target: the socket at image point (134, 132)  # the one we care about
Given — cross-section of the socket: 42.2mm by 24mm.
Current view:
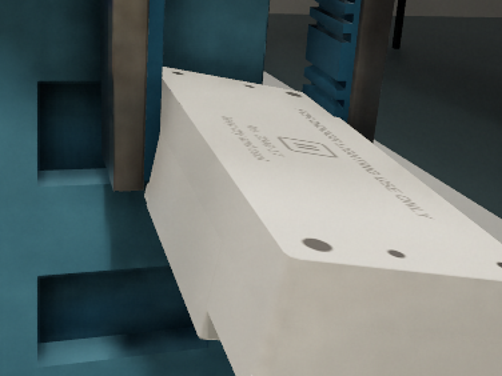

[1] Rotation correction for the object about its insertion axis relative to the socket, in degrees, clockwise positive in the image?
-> -9

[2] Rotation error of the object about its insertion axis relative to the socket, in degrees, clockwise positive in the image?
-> +9

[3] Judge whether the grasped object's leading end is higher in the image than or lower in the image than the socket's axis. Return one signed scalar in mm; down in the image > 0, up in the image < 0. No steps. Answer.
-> -2.3

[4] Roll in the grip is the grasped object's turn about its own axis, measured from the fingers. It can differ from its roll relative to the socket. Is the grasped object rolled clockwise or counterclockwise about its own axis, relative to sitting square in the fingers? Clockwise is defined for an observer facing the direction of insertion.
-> clockwise

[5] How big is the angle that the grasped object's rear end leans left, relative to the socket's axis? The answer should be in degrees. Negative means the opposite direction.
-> 3

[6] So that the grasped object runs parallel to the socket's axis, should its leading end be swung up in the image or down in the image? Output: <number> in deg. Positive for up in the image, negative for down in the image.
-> -1
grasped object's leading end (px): [223, 119]
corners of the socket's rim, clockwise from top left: [37, 80], [226, 81], [220, 179], [37, 186]
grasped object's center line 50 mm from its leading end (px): [293, 202]
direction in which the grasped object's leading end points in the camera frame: [-0.28, -0.32, 0.91]
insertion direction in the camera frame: [-0.33, -0.30, 0.89]
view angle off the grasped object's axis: 22°
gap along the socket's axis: 3.8 mm
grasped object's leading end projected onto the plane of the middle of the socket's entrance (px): [218, 114]
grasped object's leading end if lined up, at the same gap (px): [137, 137]
